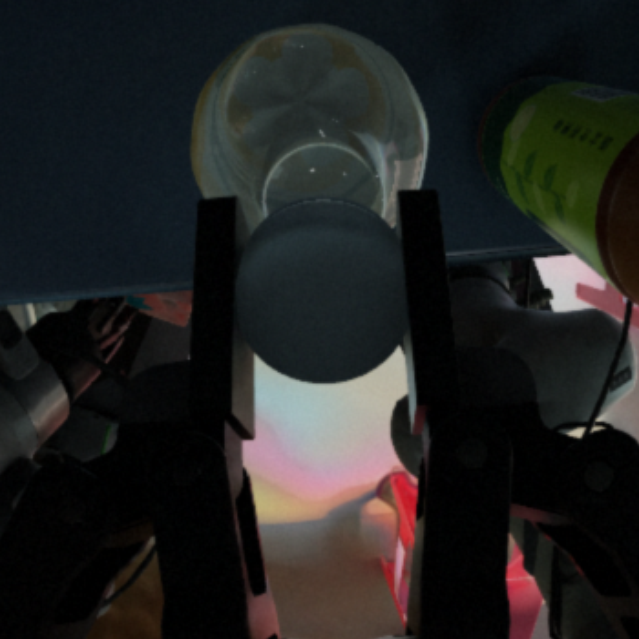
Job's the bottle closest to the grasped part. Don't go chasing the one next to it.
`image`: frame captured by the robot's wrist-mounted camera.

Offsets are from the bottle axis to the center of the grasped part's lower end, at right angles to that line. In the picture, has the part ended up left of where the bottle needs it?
Yes

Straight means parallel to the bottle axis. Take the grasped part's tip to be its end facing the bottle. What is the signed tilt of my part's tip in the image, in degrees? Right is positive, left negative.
3.1°

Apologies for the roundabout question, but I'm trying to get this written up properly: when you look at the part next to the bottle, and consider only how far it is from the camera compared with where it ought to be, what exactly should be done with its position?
Move it closer to the camera

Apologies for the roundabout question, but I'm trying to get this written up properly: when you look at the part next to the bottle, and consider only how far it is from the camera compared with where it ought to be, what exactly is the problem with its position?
It's too far from the camera
